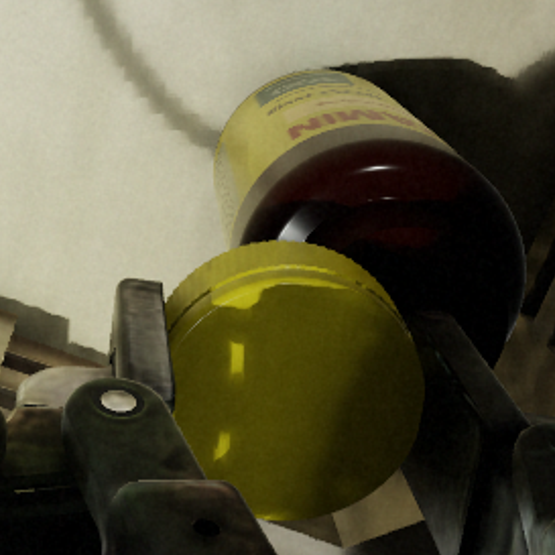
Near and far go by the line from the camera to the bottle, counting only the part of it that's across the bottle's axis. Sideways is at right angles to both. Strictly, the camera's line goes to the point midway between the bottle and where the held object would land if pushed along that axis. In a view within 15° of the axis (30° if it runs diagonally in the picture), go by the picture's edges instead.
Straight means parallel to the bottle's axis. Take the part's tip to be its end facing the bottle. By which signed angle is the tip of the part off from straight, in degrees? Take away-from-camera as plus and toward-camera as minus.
-4°

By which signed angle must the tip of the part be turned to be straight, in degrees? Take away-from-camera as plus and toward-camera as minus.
+4°

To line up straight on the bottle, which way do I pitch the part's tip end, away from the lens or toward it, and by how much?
Away from the lens, 4°

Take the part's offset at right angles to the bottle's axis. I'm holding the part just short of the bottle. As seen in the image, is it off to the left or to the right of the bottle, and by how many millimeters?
To the left, 21 mm
